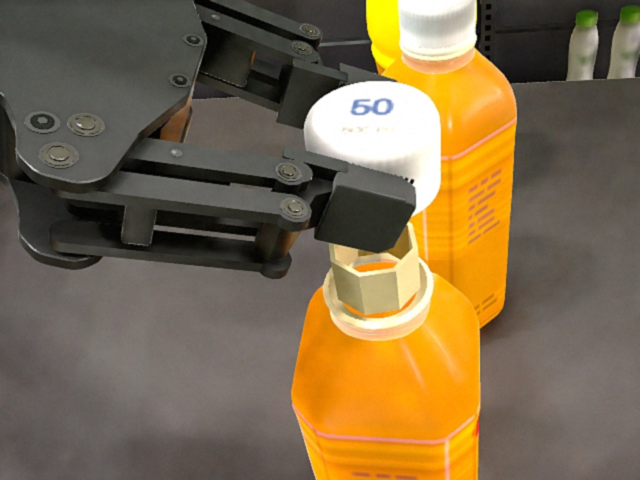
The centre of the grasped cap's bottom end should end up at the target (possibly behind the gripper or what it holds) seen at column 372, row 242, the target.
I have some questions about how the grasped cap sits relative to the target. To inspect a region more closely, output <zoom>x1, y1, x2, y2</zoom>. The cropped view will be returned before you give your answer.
<zoom>270, 40, 580, 350</zoom>
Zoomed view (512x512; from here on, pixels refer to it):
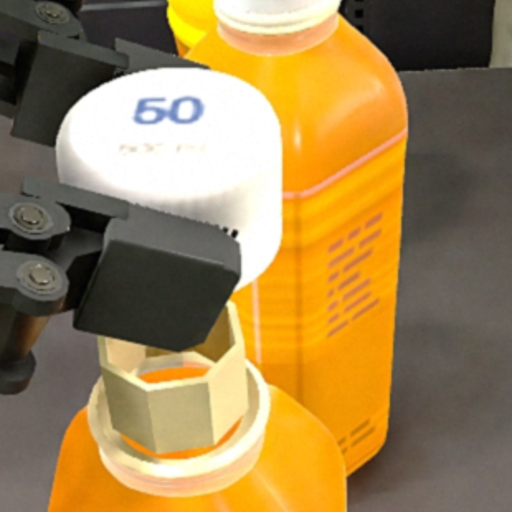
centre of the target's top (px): [168, 334]
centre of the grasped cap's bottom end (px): [174, 235]
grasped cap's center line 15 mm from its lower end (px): [168, 155]
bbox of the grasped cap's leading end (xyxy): [71, 170, 281, 308]
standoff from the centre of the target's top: 26.2 mm
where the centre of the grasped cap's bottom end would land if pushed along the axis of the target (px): [188, 351]
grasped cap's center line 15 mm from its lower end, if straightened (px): [166, 156]
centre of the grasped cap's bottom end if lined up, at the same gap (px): [153, 218]

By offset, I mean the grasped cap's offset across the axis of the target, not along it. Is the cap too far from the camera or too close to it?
Too close to the camera, by 4.7 mm.
